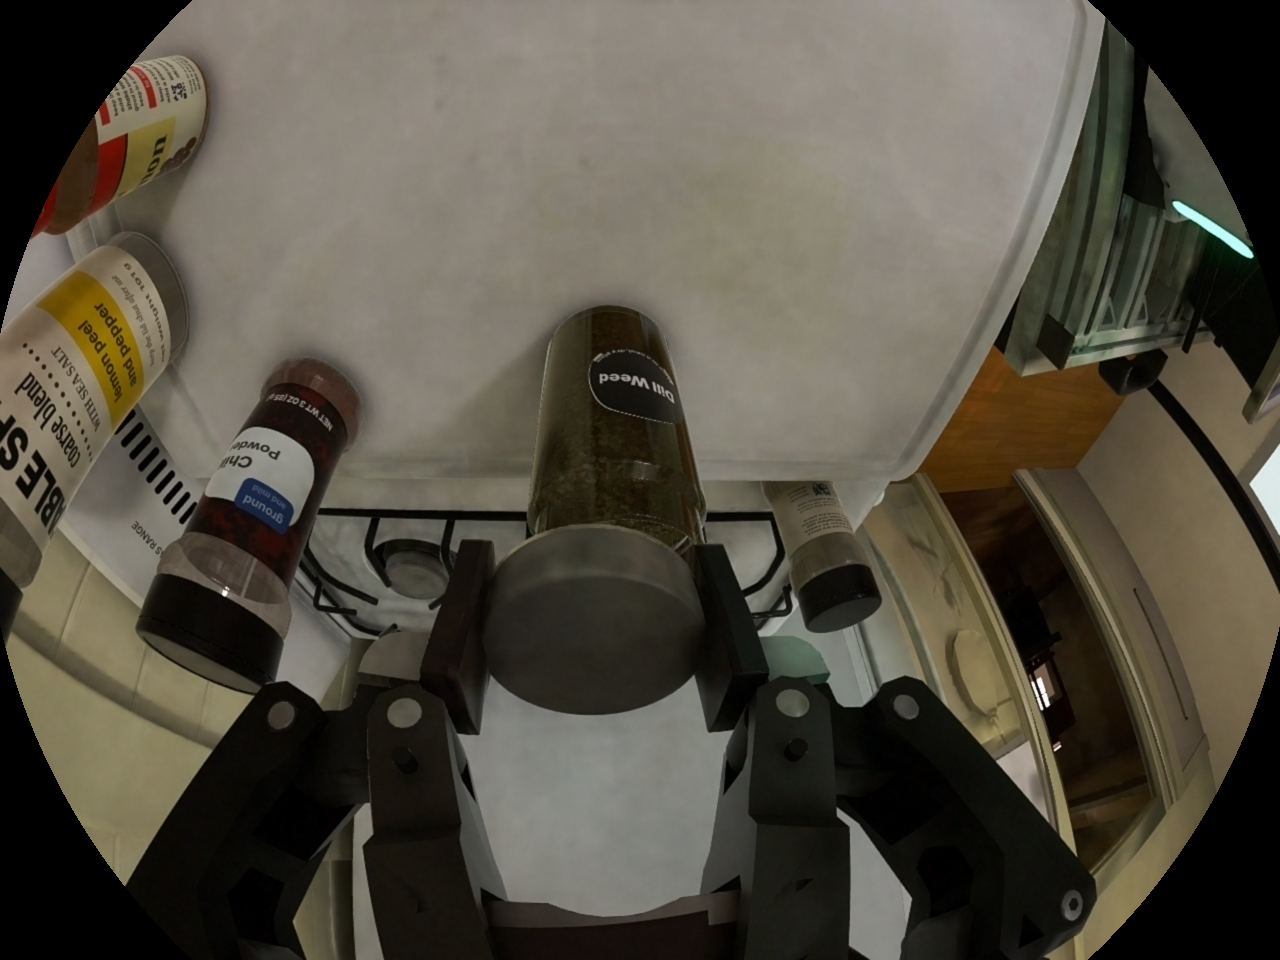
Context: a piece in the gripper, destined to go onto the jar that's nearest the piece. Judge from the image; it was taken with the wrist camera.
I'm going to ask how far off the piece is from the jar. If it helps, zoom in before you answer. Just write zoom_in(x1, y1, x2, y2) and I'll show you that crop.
zoom_in(370, 440, 820, 890)
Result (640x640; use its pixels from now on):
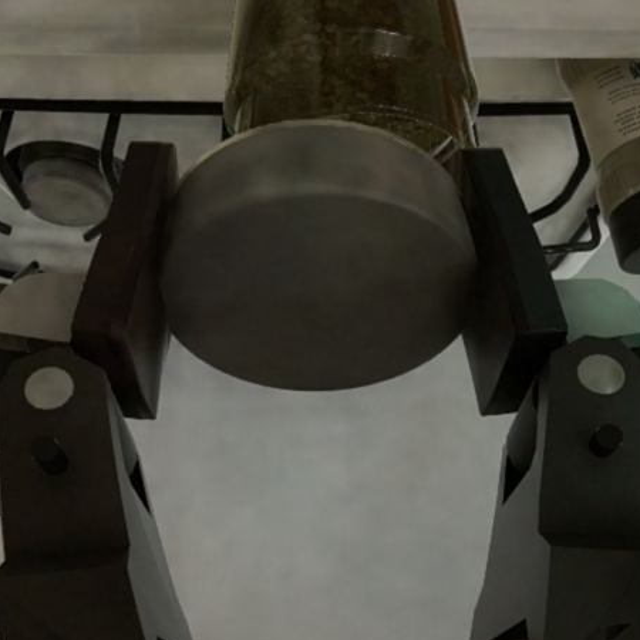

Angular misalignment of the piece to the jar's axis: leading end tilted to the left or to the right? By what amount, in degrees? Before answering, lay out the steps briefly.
Leading end at (316, 240)
10 mm back along its center line: (317, 291)
If it were straight, that would be at (318, 302)
The difference has a component of 1.0 px to the right
At about 7.14 px/mm, that's 1.0 / 7.14 = 0.1 mm
Its tail end leans asin(0.1 / 10) = 1° that way, so its leading end points to the left
Answer: 1° left

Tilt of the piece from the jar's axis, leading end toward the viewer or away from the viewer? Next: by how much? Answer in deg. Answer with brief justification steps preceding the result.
If it were straight, the piece would be seen about 64° from end-on
It's seen about 46° from end-on
Its tail end leans 64 - 46 = 18° toward the viewer, so its leading end points away from the viewer
Answer: 18° away

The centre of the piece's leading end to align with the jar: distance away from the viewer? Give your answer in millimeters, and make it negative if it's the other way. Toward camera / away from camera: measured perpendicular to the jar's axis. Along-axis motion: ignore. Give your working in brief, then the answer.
Leading end at (316, 240), jar at (356, 182)
Gap along the axis ≈ 10.1 mm
Pushed straight on, it lands at (314, 183)
Its miss has a component of 0.4 px toward the viewer
Scale that way ≈ 3.22 px/mm
Offset = 0.4 / 3.22 = 0.1 mm
Answer: 0.1

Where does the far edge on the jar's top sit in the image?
(355, 236)

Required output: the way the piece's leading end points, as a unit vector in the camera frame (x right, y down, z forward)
[-0.10, -0.49, 0.86]

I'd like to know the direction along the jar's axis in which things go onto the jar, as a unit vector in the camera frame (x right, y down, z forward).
[-0.08, -0.74, 0.66]

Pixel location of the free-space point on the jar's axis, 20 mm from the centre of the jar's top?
(364, 300)
